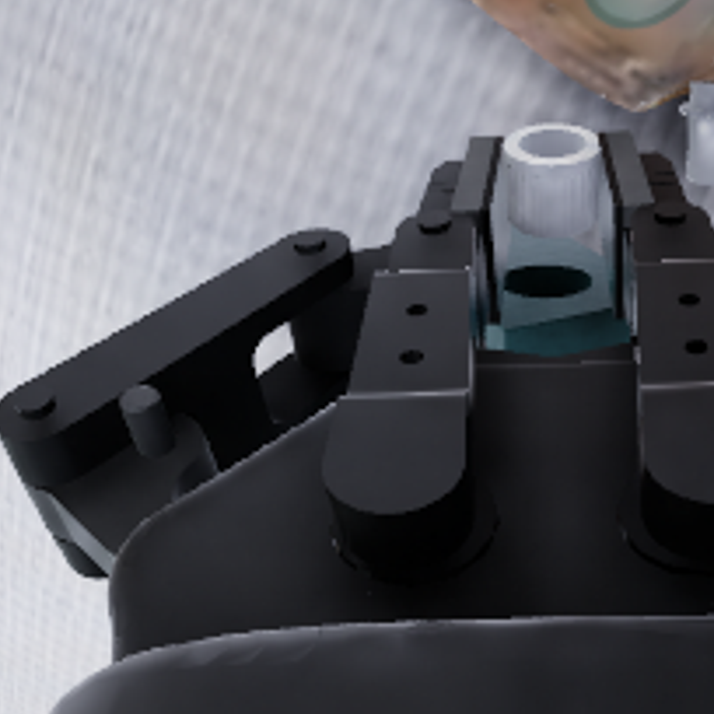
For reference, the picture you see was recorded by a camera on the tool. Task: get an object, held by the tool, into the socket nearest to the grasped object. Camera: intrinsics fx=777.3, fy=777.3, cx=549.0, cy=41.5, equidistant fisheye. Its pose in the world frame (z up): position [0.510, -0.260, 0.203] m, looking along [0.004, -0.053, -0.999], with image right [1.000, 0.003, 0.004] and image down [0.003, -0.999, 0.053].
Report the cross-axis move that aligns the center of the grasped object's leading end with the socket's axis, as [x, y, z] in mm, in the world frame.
[-1.7, 0.0, -0.6]
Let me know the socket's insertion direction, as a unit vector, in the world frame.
[0.00, -1.00, 0.00]
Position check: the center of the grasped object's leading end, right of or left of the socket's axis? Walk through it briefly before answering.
Leading end at (553, 216), socket at (545, 280)
Gap along the axis ≈ 14.2 mm
Pushed straight in, it lands at (553, 281)
Its miss has a component of 8.0 px right
Scale that way ≈ 4.81 px/mm
Offset = 8.0 / 4.81 = 1.7 mm
Answer: Right
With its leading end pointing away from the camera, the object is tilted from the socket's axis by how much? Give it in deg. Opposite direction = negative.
14
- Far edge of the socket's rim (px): (545, 264)
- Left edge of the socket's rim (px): (497, 280)
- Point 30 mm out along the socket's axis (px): (545, 140)
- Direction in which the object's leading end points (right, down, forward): [0.01, 0.96, 0.29]
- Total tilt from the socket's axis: 14°
